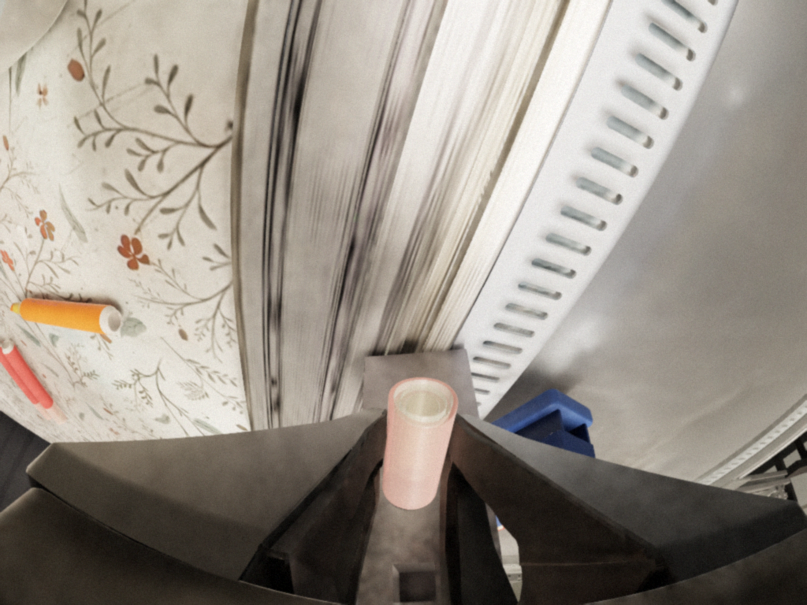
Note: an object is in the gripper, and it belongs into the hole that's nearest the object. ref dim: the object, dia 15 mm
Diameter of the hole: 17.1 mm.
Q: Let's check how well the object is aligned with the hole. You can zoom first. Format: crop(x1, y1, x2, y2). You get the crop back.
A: crop(290, 365, 530, 605)
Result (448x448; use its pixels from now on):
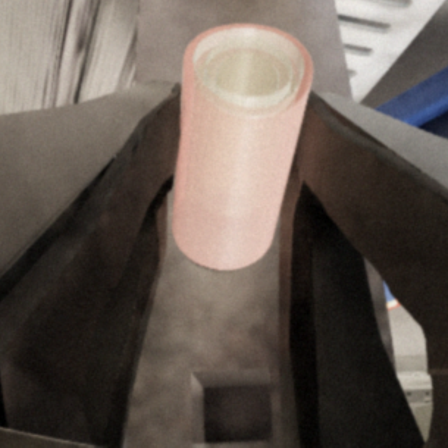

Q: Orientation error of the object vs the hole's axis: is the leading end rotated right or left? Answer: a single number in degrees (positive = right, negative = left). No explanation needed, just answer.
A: -10.3

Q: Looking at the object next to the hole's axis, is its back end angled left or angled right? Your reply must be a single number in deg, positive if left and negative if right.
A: -10.3

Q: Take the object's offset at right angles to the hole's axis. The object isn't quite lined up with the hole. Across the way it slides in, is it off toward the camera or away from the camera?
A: toward

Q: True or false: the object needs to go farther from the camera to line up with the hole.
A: True

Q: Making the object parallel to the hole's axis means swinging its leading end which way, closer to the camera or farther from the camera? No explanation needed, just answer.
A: Farther

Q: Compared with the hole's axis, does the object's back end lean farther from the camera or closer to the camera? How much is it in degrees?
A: Farther, 9.3 degrees

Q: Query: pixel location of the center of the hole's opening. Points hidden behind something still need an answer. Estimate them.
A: (223, 224)

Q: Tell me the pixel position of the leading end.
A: (223, 227)

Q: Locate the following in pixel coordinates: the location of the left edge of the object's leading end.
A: (172, 231)

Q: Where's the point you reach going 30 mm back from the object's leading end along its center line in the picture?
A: (244, 94)

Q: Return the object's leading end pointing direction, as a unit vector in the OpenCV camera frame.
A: [-0.07, 0.86, 0.50]

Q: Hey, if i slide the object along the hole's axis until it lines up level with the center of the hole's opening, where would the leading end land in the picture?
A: (229, 258)

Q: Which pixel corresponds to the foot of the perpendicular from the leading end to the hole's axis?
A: (216, 188)
